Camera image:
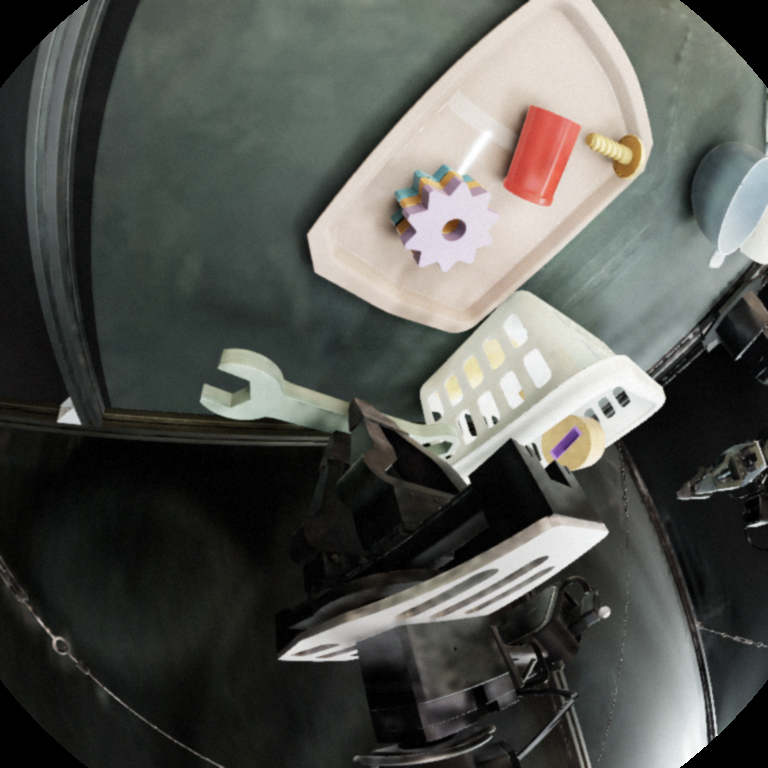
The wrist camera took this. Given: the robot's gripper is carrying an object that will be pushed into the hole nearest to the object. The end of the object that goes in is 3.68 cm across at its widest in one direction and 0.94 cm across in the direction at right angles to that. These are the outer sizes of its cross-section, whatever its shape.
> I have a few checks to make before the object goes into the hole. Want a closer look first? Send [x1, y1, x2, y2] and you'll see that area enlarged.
[190, 310, 610, 730]
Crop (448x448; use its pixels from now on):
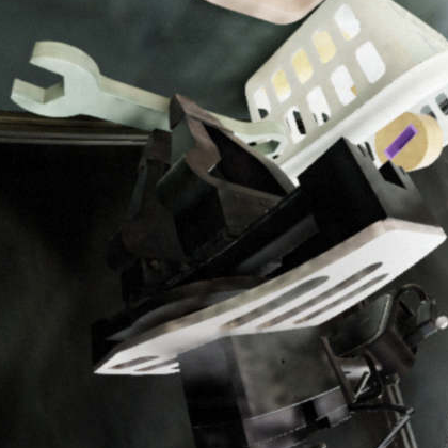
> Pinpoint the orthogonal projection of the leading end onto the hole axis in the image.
[281, 148]
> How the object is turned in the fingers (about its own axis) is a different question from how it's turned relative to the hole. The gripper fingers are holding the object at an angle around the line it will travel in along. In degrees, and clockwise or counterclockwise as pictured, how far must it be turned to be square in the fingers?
14 degrees, counterclockwise
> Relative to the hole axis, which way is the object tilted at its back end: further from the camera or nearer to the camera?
Nearer
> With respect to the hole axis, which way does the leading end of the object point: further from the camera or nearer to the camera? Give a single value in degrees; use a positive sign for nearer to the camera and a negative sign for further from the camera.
-3
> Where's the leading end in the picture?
[276, 147]
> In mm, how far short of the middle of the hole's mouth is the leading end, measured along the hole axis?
Unclear from this far: about 183 to 224 mm. A closer look would help.
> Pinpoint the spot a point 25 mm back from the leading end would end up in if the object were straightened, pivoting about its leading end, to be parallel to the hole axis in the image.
[248, 148]
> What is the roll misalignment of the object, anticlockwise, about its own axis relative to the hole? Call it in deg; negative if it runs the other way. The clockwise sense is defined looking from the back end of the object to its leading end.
-13
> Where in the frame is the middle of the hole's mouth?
[400, 142]
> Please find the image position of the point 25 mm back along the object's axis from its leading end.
[250, 140]
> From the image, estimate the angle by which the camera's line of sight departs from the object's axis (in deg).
42
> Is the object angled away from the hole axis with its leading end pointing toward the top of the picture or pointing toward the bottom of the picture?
Down
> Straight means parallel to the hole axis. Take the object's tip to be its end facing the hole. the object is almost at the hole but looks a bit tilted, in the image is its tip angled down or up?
its tip is angled down.
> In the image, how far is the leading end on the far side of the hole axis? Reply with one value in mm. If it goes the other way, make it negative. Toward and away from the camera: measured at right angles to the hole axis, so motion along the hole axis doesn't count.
5
